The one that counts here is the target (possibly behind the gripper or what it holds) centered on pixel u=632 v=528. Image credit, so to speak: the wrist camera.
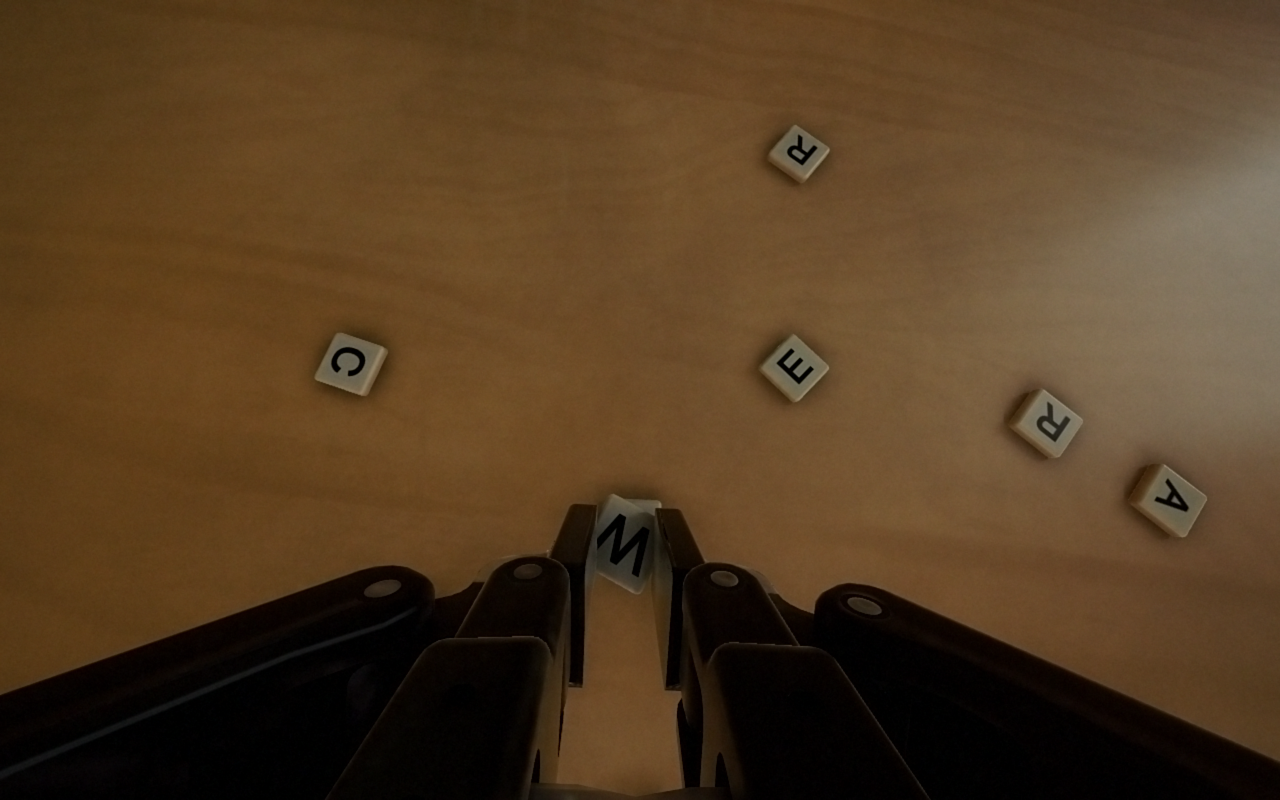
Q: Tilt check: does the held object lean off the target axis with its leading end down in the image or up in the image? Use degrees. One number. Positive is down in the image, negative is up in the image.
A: +0.8
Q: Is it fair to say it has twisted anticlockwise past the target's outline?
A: No
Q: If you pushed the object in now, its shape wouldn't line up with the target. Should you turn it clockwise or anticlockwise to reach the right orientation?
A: Turn it anticlockwise.
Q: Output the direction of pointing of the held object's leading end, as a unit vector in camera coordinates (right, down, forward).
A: [-0.05, 0.21, 0.98]
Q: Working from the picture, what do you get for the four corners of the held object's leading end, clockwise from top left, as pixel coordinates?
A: (610, 491), (672, 526), (639, 593), (574, 557)
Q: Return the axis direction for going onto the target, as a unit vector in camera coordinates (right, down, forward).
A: [-0.03, 0.20, 0.98]
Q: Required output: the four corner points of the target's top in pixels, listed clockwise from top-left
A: (606, 498), (662, 500), (660, 559), (602, 557)
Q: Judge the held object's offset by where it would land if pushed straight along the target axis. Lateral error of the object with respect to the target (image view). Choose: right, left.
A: Left
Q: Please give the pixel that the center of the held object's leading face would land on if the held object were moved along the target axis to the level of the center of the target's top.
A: (625, 529)
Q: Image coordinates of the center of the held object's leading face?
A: (624, 541)
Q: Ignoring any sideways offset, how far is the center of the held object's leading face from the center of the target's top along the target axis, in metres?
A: Hard to tell from nearly end-on: probably 0.0270 to 0.0430 m. A side view would help.
